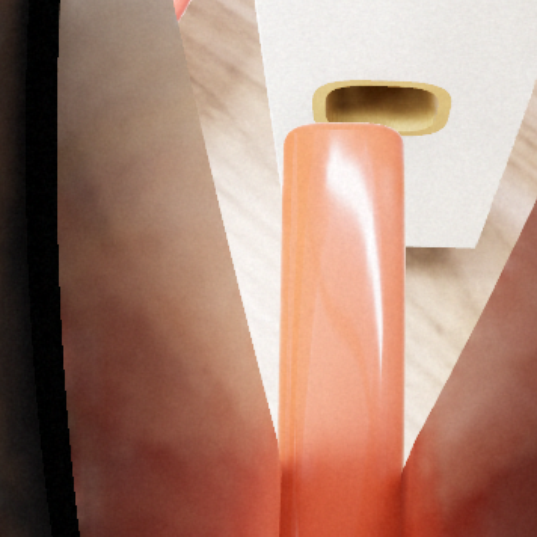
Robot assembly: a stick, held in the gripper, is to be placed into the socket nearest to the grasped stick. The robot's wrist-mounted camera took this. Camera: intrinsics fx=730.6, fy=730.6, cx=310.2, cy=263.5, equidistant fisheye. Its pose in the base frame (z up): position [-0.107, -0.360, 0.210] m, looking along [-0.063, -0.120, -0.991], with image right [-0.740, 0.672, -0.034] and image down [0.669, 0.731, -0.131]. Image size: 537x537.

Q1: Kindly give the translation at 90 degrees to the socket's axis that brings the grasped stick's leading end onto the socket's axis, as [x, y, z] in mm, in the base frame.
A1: [-3.6, 6.2, -6.2]

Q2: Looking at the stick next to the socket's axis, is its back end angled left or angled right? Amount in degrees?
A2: 1.1° right

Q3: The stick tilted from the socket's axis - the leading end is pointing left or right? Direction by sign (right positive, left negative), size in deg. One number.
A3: -1.1

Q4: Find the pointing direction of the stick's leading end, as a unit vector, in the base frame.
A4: [-0.64, -0.68, -0.37]

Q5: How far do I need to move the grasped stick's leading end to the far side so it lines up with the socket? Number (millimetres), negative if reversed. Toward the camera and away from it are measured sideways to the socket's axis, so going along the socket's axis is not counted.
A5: 7

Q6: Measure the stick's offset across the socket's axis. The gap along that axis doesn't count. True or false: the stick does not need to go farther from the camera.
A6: False

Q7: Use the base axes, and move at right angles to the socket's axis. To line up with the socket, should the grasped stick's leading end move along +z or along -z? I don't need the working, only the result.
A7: -z

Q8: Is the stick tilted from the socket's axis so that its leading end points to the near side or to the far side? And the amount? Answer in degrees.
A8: 5.0° to the far side
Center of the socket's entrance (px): (381, 109)
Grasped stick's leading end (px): (343, 136)
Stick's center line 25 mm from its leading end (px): (343, 264)
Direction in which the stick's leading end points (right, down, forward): [0.03, -0.87, 0.49]
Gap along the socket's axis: 11 mm
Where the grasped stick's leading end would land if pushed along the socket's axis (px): (345, 87)
